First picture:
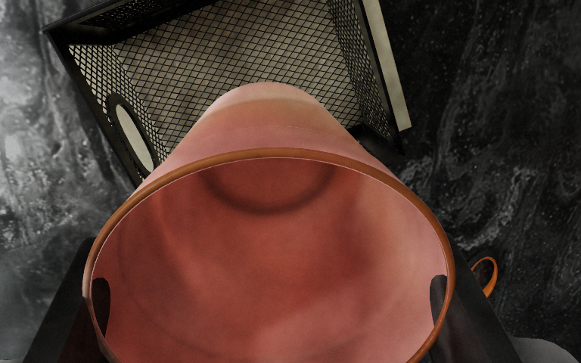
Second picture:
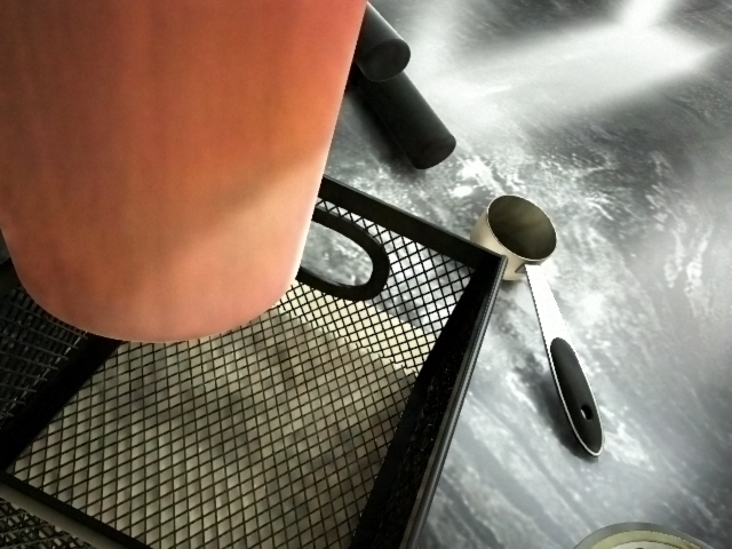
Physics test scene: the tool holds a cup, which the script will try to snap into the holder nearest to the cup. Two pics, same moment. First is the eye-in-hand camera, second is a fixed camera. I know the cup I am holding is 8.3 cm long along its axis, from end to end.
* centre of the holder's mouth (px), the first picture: (242, 99)
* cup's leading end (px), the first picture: (267, 152)
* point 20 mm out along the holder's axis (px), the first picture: (240, 107)
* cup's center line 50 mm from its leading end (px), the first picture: (270, 225)
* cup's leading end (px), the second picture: (165, 255)
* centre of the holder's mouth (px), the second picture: (256, 309)
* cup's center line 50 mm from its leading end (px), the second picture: (159, 18)
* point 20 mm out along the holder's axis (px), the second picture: (271, 243)
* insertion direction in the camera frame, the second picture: [-0.26, 0.68, 0.68]
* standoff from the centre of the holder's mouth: 5.1 mm
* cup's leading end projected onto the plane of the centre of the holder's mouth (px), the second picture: (164, 271)
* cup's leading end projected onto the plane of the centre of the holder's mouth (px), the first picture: (266, 149)
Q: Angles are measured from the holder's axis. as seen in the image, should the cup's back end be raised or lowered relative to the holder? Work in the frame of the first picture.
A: it should be raised.
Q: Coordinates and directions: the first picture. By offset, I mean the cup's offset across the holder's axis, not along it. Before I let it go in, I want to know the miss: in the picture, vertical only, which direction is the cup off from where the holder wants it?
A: Down
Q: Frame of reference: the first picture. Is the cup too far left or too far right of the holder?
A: right
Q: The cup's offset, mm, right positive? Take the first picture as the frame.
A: 9.2 mm
